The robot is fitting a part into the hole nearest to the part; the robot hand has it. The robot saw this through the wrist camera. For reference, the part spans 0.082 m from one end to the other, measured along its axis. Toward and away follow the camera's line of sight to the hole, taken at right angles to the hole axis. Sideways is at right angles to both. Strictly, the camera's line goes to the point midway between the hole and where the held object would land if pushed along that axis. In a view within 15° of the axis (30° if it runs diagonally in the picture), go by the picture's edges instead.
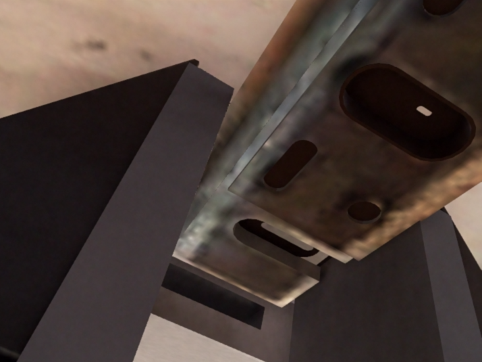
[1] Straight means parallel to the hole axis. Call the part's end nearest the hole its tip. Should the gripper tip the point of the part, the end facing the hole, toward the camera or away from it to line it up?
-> Away from it
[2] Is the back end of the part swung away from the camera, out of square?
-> Yes
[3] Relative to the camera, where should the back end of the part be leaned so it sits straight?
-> Toward the camera
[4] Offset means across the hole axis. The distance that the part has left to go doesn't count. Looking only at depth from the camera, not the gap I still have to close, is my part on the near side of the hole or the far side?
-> It's on the near side.
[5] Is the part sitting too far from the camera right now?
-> No
